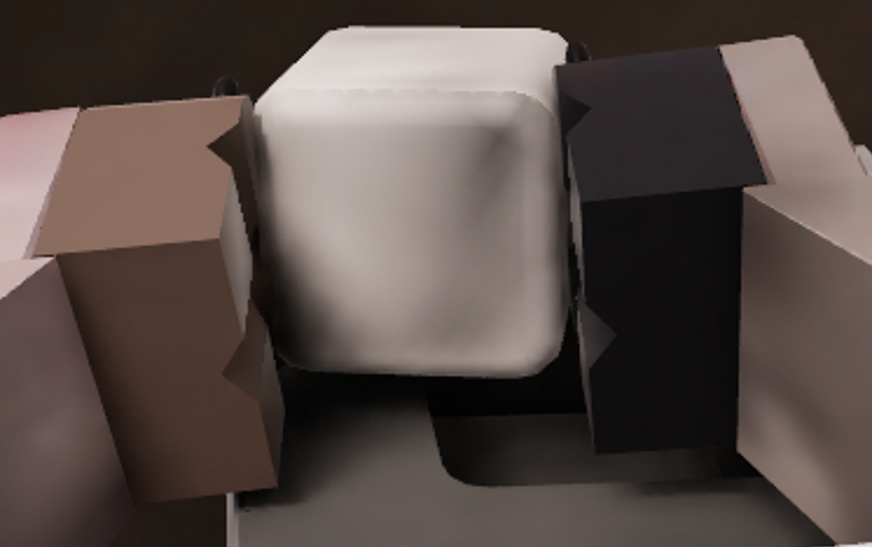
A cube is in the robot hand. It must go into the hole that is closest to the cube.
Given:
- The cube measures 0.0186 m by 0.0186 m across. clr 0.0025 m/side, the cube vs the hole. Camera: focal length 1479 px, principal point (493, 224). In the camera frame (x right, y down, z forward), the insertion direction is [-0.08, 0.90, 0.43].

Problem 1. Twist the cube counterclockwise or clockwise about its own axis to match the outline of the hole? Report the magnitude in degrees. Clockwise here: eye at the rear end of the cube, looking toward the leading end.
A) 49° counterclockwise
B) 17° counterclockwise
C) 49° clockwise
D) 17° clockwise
B

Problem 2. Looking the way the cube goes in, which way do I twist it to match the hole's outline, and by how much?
Counterclockwise, 17°

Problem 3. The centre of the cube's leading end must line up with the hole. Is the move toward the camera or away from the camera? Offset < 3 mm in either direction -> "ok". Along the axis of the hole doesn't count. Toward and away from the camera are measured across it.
ok

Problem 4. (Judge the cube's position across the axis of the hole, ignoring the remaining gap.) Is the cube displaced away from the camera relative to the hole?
No

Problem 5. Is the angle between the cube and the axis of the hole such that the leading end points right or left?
Right

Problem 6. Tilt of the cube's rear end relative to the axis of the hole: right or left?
Left

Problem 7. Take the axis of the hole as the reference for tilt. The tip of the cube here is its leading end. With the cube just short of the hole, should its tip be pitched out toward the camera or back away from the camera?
Back away from the camera

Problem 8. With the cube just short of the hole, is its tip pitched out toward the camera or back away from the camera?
Out toward the camera

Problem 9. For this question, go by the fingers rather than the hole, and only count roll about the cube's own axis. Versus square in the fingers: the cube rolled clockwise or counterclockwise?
Clockwise

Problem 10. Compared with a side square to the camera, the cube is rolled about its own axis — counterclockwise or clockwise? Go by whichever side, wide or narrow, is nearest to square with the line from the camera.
Clockwise

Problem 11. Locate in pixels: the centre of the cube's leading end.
(433, 325)

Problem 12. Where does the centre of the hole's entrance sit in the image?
(593, 379)

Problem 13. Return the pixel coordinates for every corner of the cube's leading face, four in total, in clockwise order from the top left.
(332, 271), (576, 277), (556, 390), (267, 380)

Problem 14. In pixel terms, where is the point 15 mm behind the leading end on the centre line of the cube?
(426, 107)

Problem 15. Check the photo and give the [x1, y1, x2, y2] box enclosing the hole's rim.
[402, 294, 819, 488]

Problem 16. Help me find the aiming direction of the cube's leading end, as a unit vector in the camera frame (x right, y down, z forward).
[0.02, 0.94, 0.34]

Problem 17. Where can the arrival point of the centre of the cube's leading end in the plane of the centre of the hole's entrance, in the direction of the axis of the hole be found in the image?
(430, 373)

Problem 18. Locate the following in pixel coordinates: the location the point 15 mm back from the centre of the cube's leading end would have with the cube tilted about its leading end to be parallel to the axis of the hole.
(448, 115)
